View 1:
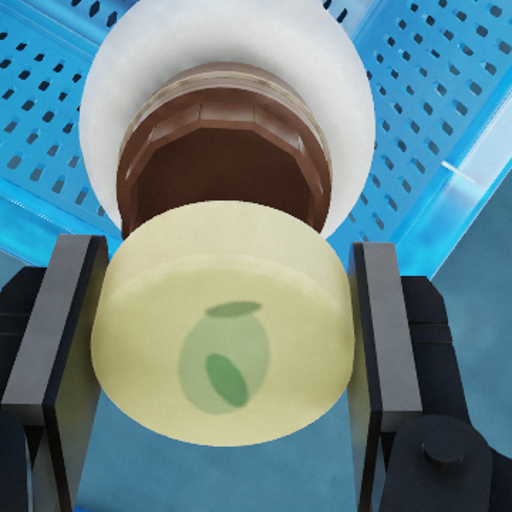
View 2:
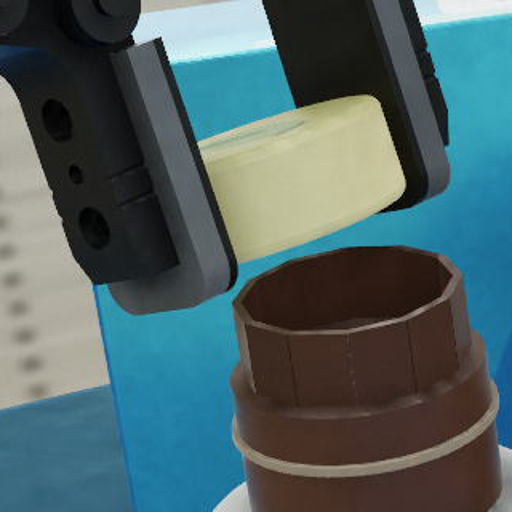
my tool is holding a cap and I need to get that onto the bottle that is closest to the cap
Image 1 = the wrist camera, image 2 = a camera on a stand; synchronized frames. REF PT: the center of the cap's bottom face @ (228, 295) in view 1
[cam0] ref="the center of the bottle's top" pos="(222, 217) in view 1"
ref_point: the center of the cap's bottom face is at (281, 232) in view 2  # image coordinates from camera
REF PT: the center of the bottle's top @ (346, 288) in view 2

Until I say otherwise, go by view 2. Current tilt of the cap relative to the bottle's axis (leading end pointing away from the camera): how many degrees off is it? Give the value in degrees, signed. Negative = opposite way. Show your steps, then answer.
If it were straight, the cap would be seen about 70° from end-on
It's seen about 82° from end-on
Its back end leans 82 - 70 = 12° farther from the camera, so its leading end points closer to the camera
Final answer: -12
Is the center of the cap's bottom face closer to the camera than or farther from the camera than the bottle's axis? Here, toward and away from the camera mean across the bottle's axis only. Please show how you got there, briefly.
View 2: leading end at (281, 232), bottle at (346, 288)
View 1: leading end at (228, 295), bottle at (222, 217)
Let g be the gap along the axis, d the offset away from view 2's camera, and s the offset to the right in view 2
s ≈ -8.3 mm
In view 2 it looks 9.6 mm out along the axis: 0.93 g + 0.37 d = 9.6
In view 1 it looks 2.0 mm across the axis (right is positive): -0.64 d - 0.77 s = 2.0
Solving: g = 7.6 mm, d = 6.9 mm
Final answer: farther
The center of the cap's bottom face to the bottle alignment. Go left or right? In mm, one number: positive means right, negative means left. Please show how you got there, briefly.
Leading end at (281, 232), bottle at (346, 288)
Gap along the axis ≈ 7.5 mm
Pushed straight on, it lands at (288, 279)
Its miss has a component of 56.0 px left
Scale that way ≈ 6.75 px/mm
Offset = 56.0 / 6.75 = 8.3 mm
Final answer: +8.3
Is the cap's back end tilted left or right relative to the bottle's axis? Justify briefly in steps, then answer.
Leading end at (281, 232)
10 mm back along its center line: (260, 169)
If it were straight, that would be at (271, 169)
The difference has a component of 11.6 px left
At about 6.77 px/mm, that's 11.6 / 6.77 = 1.7 mm
Its back end leans asin(1.7 / 10) = 10° that way, so its leading end points right
Final answer: left
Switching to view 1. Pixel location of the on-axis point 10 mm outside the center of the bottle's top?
(220, 240)
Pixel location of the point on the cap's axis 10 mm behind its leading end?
(225, 339)
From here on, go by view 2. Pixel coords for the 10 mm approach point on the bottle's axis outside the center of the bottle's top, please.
(337, 225)
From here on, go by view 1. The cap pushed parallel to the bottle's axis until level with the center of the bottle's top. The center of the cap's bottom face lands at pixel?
(229, 276)
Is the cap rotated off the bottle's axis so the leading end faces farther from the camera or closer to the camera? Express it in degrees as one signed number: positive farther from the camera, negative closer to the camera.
-16
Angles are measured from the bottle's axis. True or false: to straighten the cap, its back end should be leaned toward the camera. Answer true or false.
true
